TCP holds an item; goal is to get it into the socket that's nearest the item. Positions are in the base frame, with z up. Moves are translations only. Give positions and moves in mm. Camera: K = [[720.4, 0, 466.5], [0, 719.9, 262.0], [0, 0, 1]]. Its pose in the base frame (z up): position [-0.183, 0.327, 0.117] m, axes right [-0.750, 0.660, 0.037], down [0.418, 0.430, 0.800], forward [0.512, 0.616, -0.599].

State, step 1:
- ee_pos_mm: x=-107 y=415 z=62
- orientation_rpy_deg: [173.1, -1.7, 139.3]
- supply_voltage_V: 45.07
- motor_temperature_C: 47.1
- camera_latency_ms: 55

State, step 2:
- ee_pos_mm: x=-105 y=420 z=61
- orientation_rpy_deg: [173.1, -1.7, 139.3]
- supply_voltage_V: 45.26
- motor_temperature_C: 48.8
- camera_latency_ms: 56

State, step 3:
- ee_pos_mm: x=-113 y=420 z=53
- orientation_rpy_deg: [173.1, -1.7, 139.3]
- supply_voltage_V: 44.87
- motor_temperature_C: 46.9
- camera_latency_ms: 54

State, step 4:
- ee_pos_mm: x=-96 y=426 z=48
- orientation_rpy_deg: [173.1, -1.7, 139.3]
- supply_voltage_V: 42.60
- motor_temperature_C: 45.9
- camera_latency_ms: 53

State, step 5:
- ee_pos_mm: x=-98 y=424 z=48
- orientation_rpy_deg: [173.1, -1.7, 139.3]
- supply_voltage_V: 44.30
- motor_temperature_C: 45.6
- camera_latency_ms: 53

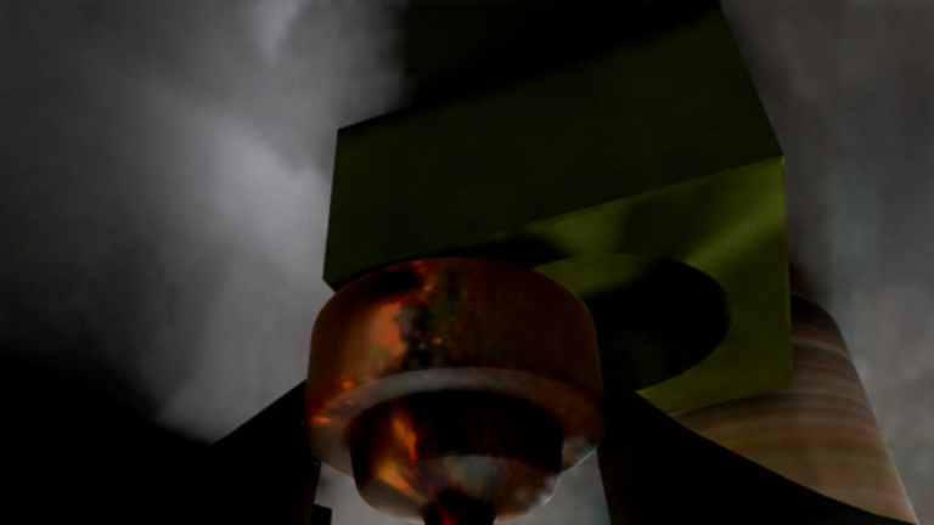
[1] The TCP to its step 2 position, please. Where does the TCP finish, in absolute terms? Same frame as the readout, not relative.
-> x=-105 y=420 z=61
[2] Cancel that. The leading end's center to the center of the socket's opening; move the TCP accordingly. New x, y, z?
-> x=-117 y=445 z=46
